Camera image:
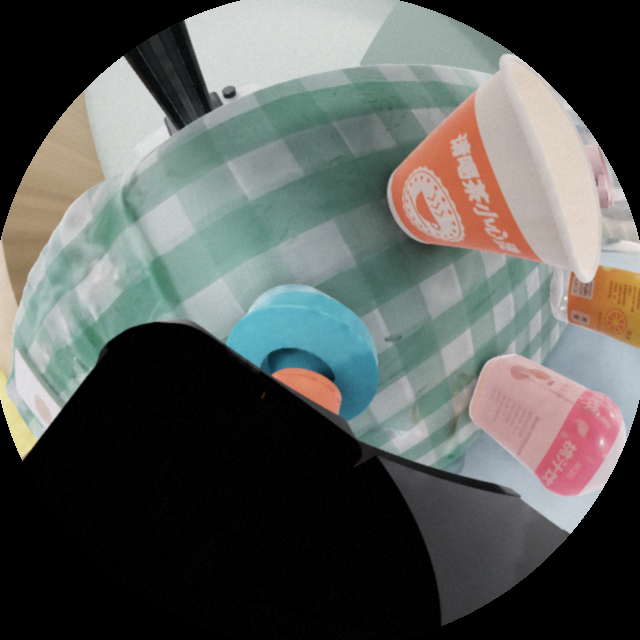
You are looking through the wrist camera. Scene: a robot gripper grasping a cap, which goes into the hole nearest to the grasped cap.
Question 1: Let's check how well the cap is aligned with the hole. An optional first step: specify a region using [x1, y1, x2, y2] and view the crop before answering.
[230, 300, 410, 480]
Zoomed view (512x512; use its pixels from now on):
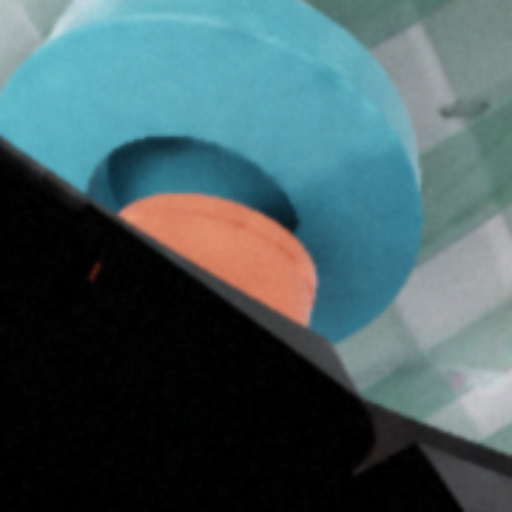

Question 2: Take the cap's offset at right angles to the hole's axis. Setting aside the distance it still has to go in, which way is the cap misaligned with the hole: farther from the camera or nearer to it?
Farther

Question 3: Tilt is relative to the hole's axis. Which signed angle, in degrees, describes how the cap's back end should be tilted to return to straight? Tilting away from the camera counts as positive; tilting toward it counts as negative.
-6°

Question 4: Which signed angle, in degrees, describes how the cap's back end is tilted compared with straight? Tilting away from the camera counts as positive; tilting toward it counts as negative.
+6°
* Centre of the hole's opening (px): [189, 227]
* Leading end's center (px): [208, 270]
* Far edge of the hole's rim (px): [168, 294]
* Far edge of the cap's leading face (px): [189, 323]
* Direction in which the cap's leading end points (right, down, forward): [0.18, -0.53, 0.83]
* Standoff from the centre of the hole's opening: 3.5 mm
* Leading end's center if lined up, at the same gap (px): [183, 242]
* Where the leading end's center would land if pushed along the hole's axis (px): [213, 255]
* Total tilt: 6°
